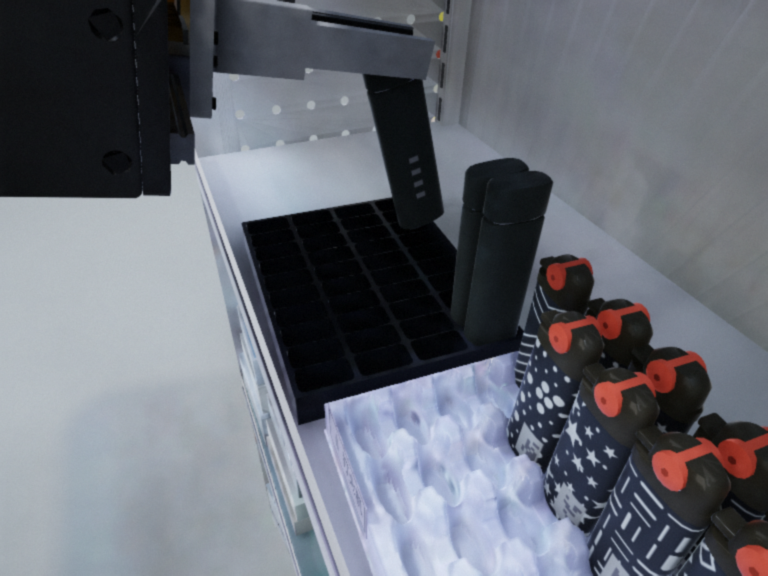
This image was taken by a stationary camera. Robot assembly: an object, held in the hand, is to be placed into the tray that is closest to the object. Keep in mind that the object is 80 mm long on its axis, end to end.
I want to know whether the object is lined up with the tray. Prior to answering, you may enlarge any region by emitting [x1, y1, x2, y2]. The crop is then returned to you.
[320, 30, 660, 370]
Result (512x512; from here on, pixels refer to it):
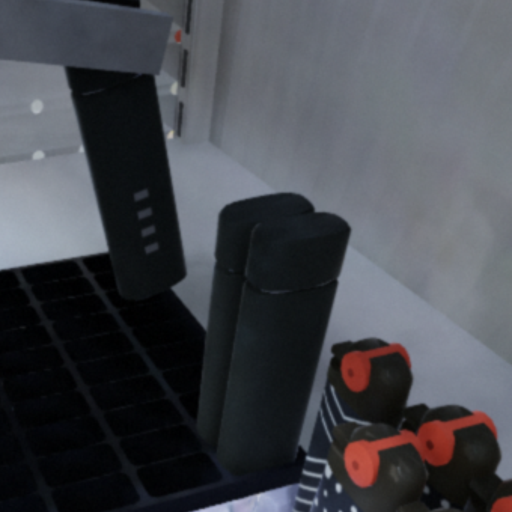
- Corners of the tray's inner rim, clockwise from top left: [79, 258], [133, 249], [261, 406], [193, 422]
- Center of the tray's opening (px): [159, 323]

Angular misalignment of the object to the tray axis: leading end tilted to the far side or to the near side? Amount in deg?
7° to the far side
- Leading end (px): [153, 284]
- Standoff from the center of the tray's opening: 15.3 mm

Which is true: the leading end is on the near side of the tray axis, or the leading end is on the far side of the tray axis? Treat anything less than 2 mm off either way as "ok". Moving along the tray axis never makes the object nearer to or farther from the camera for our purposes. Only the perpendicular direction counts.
ok
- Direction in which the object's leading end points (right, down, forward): [0.21, 0.69, 0.69]

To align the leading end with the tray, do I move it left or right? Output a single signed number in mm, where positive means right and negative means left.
+2.9
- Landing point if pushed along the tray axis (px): [150, 325]
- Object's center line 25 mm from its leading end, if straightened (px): [158, 210]

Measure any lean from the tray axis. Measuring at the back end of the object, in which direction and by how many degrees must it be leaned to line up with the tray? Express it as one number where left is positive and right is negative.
-12°

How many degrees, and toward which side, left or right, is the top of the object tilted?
12 degrees, left
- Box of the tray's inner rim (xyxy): [79, 249, 261, 422]
